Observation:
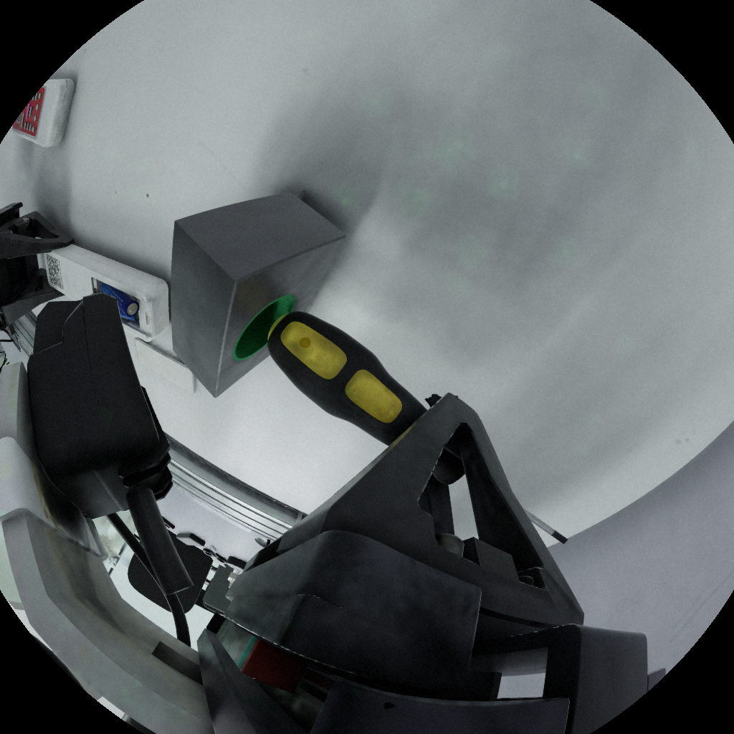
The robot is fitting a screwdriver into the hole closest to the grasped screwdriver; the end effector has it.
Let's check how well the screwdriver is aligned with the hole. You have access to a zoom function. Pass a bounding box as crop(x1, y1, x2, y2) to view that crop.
crop(160, 220, 450, 510)
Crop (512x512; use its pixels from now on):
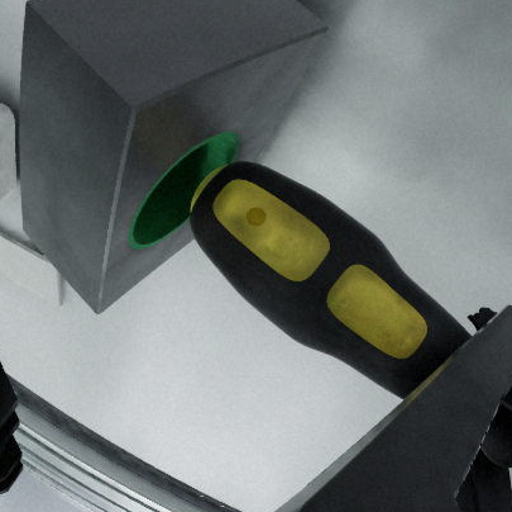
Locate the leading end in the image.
(204, 184)
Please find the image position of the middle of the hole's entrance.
(185, 192)
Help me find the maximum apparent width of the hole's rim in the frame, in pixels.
141
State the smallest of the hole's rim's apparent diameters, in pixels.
46
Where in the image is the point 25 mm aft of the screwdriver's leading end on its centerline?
(300, 260)
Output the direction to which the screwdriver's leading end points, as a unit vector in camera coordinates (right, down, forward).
[-0.79, -0.61, 0.00]
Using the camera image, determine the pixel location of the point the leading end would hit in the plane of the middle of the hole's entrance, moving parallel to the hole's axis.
(203, 183)
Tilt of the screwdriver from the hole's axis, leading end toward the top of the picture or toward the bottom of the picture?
Down
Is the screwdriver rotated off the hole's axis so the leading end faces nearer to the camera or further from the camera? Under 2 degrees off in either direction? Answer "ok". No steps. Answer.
ok
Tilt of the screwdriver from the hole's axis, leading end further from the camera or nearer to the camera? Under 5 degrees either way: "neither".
neither
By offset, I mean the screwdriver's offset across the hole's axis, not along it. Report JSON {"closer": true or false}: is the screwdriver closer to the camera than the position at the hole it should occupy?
{"closer": false}
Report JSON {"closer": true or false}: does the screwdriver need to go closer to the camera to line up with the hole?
{"closer": true}
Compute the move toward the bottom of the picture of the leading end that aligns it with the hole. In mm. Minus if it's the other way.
3.6
